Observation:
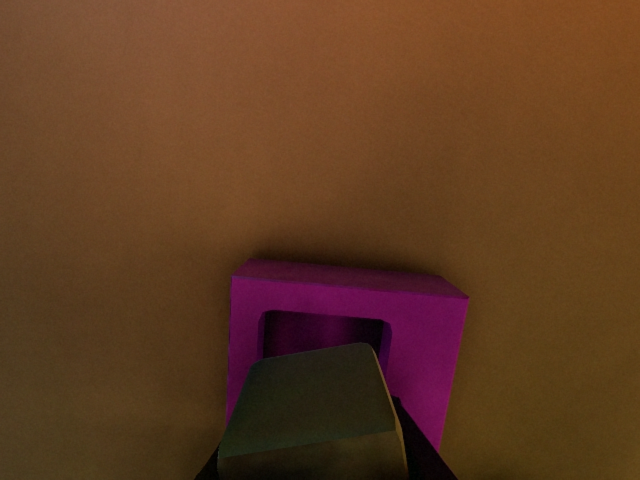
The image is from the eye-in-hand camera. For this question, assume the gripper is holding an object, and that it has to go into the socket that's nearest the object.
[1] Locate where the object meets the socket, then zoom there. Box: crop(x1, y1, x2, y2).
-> crop(140, 180, 440, 480)
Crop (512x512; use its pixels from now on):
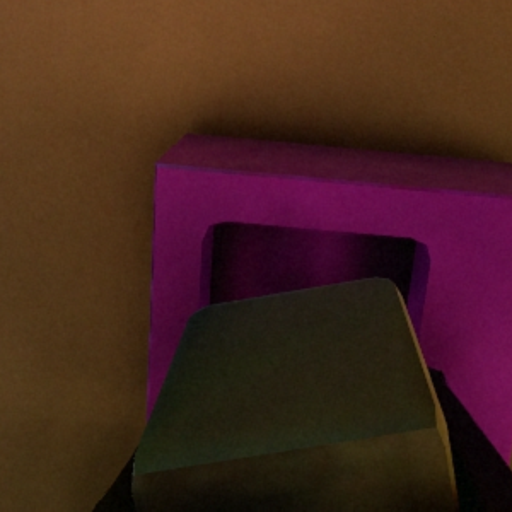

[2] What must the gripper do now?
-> Roll the object 16 degrees clockwise, as seen from its rear end. Shift the object 6.6 mm toward the viewer. Then push it straight in.

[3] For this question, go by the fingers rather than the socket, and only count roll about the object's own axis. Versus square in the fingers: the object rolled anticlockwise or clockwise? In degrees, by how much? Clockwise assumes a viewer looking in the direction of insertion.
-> 9 degrees anticlockwise

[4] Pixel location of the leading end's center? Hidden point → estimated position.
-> [309, 374]

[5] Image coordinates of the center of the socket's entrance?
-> [308, 332]

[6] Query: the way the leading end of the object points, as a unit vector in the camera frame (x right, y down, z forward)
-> [0.00, -0.17, 0.98]

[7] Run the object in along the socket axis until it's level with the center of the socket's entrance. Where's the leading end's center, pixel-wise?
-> [309, 361]
